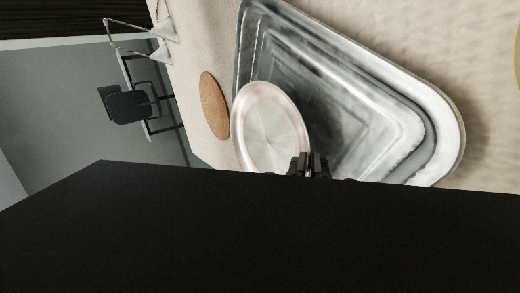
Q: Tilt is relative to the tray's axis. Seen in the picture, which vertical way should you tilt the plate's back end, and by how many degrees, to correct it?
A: Down, 3°

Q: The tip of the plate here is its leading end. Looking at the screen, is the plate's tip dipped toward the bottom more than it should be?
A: Yes

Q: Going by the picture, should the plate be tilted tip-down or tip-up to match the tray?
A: tip-up

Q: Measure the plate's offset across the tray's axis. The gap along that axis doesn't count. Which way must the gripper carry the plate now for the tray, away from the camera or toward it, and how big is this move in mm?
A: Toward the camera, 32.6 mm.

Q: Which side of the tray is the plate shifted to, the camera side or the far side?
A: The far side, 32.6 mm.

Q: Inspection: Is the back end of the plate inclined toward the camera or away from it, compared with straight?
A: The back end is inclined 8° toward the camera.

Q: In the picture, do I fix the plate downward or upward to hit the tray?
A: Fix it upward in the picture.
